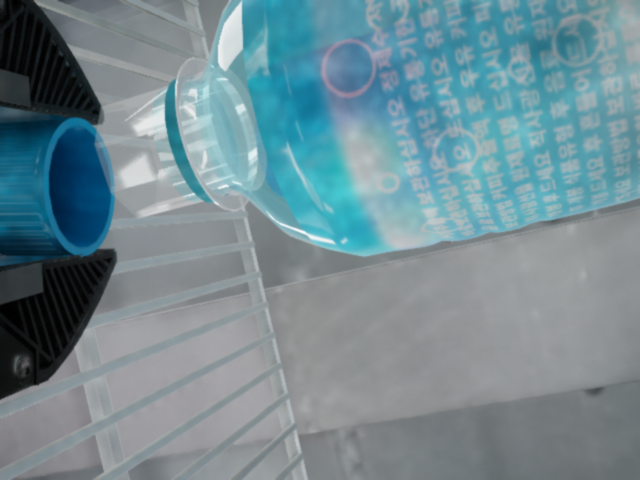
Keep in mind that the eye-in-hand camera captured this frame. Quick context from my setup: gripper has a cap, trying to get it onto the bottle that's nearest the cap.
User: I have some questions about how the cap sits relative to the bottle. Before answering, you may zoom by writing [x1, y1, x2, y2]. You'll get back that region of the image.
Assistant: [0, 30, 300, 330]
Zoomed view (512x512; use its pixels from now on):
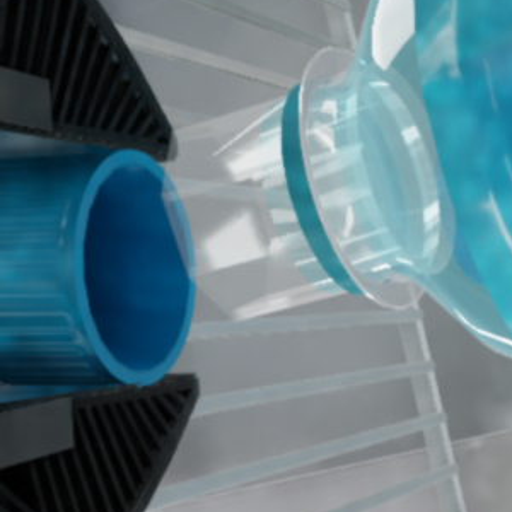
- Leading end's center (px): (141,268)
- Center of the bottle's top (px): (222,222)
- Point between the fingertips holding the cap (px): (103,270)
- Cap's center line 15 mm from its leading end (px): (39,272)
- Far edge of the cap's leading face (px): (194,251)
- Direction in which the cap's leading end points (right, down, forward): [0.98, -0.02, -0.20]
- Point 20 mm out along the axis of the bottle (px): (91,260)
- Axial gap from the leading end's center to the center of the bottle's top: 16.2 mm
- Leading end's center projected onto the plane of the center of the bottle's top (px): (246,239)
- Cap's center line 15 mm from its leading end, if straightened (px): (48,294)
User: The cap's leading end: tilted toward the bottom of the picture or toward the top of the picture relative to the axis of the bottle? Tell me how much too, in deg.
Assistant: 13° down
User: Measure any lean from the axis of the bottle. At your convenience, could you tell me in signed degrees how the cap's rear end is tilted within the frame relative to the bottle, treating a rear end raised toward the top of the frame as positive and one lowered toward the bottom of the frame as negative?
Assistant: +13°
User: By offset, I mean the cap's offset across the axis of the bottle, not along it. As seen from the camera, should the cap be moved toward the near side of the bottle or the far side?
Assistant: near
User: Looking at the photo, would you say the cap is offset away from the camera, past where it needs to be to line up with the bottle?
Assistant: Yes
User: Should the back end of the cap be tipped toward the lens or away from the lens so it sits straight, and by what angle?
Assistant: Away from the lens, 3°
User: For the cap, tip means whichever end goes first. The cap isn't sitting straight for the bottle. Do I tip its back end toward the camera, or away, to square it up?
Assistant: Away
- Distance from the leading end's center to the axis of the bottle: 5.4 mm
